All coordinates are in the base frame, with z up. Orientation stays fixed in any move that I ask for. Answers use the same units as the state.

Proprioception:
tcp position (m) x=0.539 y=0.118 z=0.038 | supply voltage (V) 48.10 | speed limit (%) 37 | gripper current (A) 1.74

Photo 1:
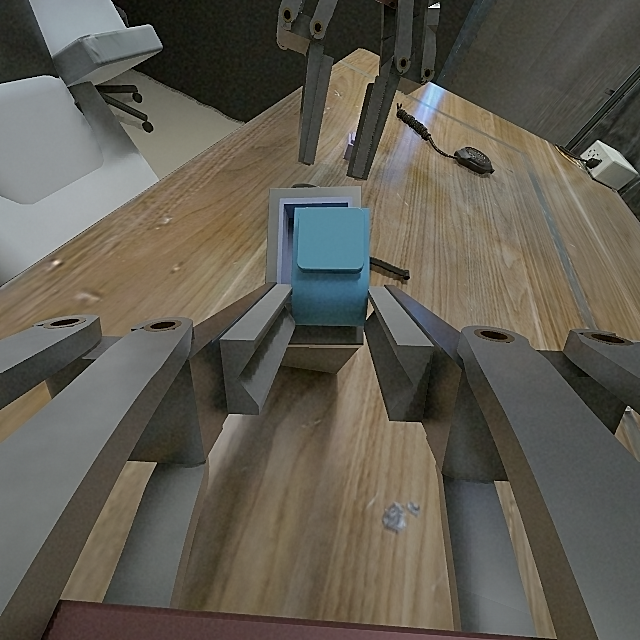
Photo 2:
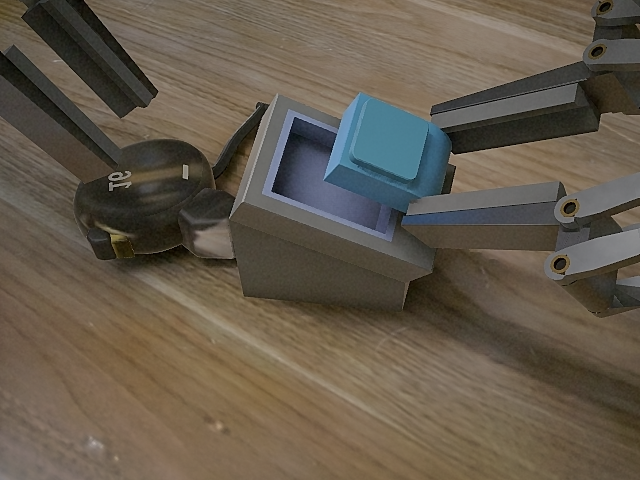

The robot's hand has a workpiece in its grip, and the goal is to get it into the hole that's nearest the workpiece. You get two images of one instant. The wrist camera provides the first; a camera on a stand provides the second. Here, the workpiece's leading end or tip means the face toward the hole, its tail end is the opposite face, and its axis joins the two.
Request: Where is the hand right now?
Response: x=0.539 y=0.118 z=0.038
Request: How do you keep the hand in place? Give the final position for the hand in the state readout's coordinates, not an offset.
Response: x=0.539 y=0.118 z=0.038
